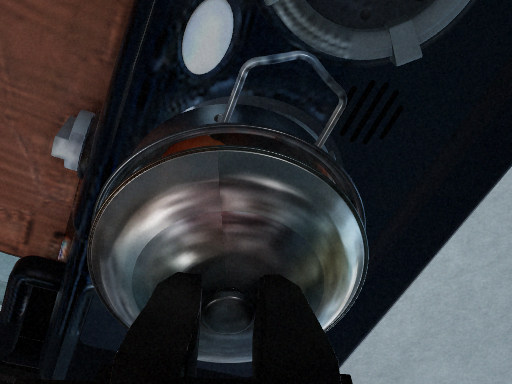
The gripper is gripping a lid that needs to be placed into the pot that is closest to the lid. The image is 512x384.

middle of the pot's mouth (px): (231, 244)
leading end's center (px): (229, 266)
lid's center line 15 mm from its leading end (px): (228, 297)
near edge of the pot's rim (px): (229, 126)
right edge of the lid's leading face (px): (365, 265)
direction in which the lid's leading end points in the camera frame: [-0.03, -0.53, 0.85]
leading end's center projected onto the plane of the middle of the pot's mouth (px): (228, 240)
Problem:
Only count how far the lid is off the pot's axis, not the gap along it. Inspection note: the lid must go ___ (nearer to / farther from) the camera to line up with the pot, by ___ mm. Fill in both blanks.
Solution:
Farther from, 2 mm
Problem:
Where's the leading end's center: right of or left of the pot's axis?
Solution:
left
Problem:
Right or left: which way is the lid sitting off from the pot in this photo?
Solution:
left
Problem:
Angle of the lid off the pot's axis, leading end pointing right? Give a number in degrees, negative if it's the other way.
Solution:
1
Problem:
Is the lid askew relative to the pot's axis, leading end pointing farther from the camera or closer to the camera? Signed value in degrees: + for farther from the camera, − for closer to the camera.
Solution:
3
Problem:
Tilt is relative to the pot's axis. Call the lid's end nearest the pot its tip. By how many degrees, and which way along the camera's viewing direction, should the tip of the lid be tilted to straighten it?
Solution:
3° toward the camera
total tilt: 3 deg
